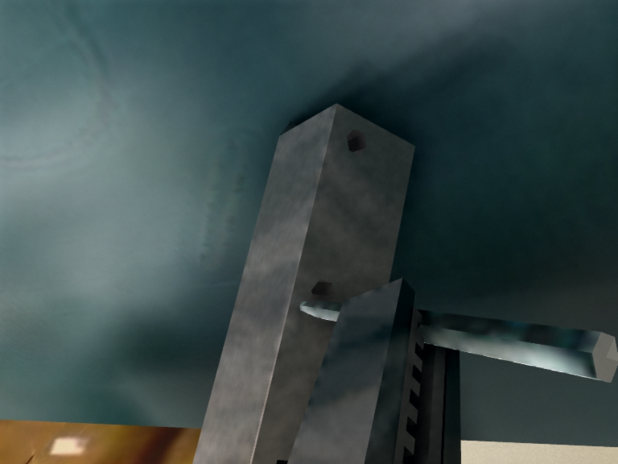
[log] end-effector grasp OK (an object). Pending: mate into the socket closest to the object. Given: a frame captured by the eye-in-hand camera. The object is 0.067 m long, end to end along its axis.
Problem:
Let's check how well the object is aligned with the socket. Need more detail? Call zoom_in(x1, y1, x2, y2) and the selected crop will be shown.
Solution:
zoom_in(210, 260, 340, 390)
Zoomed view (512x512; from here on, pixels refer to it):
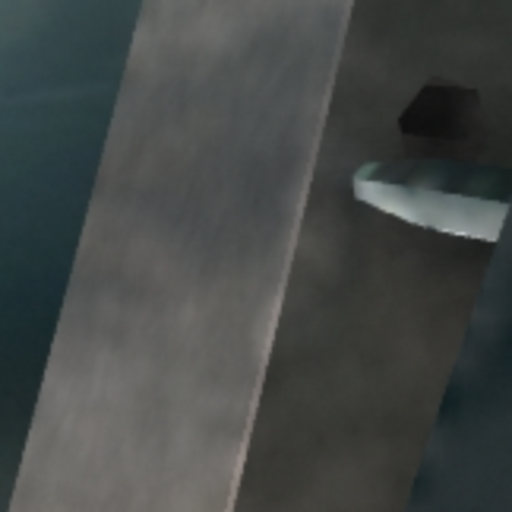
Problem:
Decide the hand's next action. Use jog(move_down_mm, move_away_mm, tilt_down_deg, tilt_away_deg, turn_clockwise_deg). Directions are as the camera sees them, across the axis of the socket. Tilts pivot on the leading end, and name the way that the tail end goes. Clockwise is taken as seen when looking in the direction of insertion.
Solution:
jog(-3.8, 6.1, 0, 0, 0)
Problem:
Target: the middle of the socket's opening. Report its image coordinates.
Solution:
(444, 131)
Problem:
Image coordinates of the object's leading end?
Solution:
(367, 183)
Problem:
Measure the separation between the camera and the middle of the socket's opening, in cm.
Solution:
11.1 cm
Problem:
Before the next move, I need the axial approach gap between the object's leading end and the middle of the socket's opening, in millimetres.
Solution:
2 mm
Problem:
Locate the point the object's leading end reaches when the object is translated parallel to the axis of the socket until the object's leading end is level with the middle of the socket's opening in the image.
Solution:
(354, 180)
